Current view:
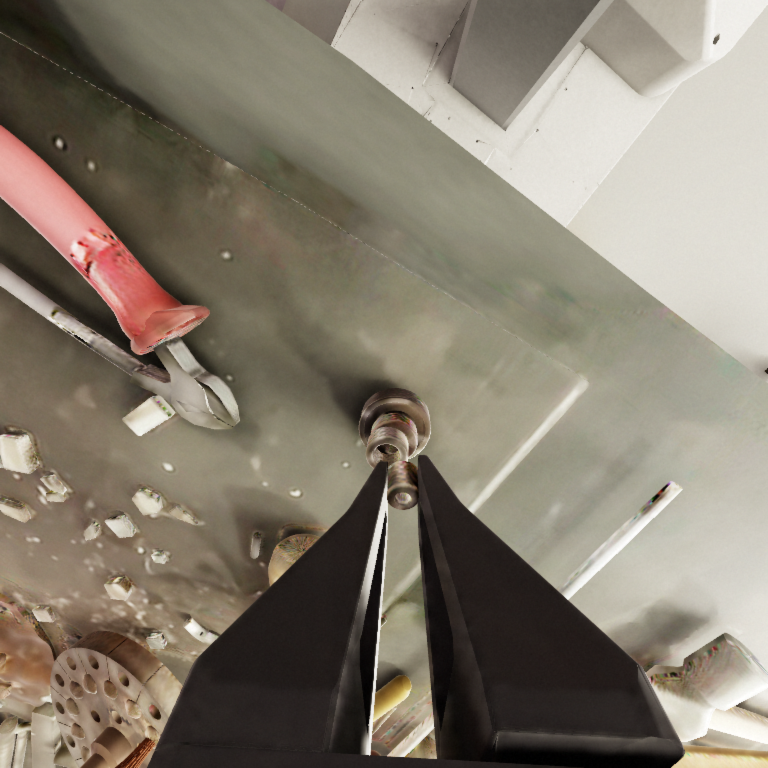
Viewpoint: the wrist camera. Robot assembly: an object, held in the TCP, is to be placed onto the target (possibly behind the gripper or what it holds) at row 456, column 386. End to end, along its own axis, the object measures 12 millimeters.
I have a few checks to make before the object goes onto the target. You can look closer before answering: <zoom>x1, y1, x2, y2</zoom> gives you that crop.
<zoom>350, 400, 480, 530</zoom>
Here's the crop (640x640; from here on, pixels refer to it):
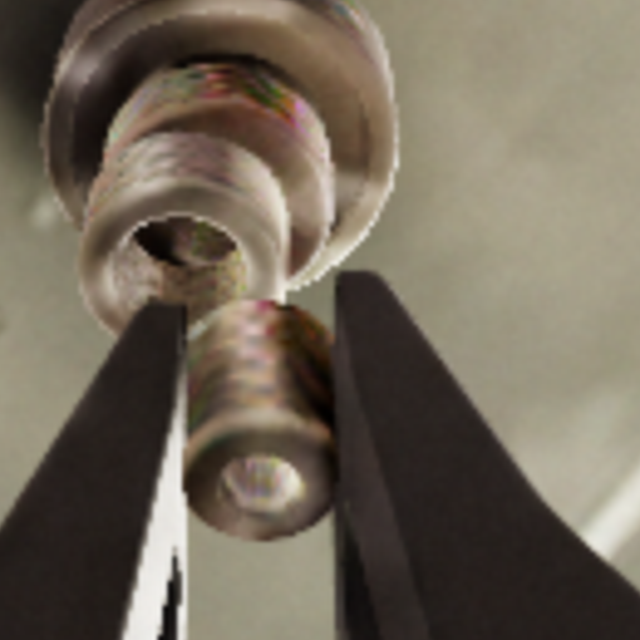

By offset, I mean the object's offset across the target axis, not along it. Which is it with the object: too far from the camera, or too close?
Too far from the camera, 2 mm.

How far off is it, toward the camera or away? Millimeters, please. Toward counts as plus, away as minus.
-2 mm

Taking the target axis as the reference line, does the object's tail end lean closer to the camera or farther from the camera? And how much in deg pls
7° farther

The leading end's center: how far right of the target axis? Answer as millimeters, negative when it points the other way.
6

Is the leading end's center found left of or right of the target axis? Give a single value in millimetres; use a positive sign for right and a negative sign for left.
6

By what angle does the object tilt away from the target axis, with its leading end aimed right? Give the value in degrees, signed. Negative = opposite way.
-1
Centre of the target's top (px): (181, 278)
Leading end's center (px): (259, 353)
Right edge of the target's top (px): (288, 284)
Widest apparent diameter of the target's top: 212 px
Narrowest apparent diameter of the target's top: 178 px
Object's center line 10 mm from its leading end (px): (261, 460)
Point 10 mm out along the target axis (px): (174, 361)
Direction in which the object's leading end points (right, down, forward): [0.04, -0.48, 0.88]
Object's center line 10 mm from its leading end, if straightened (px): (258, 446)
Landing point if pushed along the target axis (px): (260, 302)
